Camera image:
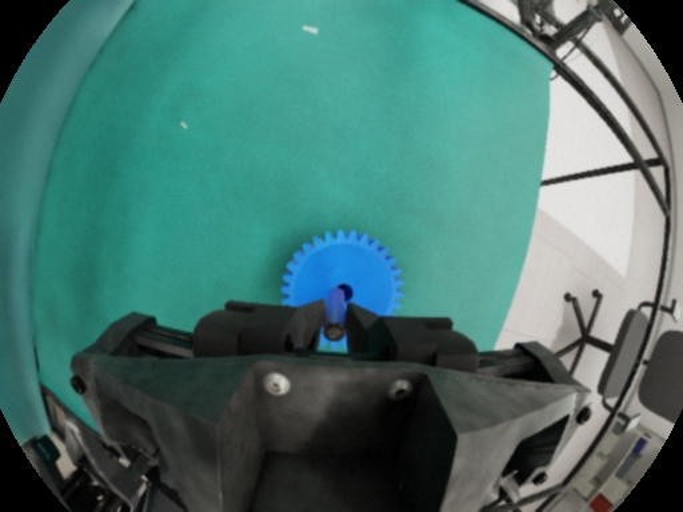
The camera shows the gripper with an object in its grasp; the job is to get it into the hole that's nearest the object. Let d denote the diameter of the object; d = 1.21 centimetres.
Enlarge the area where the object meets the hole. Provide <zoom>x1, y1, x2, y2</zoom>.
<zoom>270, 240, 410, 380</zoom>
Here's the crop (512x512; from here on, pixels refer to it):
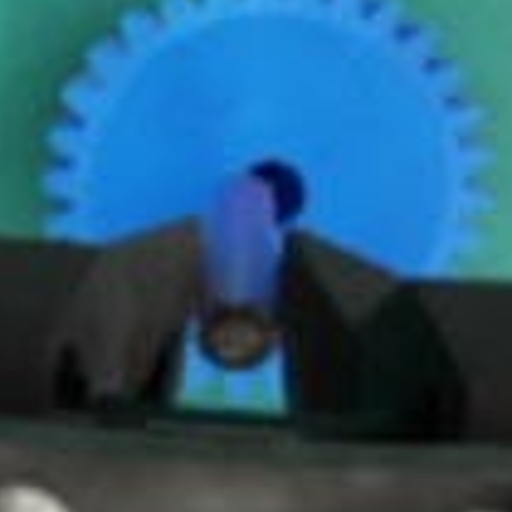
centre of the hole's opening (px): (270, 194)
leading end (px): (243, 200)
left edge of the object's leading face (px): (212, 200)
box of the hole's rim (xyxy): [237, 162, 303, 226]
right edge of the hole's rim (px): (303, 194)
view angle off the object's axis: 22°
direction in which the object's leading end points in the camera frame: [0.00, -0.23, 0.97]
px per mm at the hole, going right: 4.7
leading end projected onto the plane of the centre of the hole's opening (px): (239, 185)
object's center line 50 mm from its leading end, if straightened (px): (259, 278)
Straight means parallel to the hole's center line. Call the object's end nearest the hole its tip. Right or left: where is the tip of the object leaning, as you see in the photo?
right
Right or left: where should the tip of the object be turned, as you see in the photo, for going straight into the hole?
left
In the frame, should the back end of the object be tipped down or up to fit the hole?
up
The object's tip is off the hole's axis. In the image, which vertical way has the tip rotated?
Up
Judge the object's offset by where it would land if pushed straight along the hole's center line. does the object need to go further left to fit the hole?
no
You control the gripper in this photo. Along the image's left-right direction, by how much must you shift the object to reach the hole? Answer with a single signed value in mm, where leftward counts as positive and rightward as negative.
-6.5 mm
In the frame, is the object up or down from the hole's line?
It's up from the line in the frame.
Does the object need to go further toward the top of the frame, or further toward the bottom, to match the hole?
Further toward the bottom
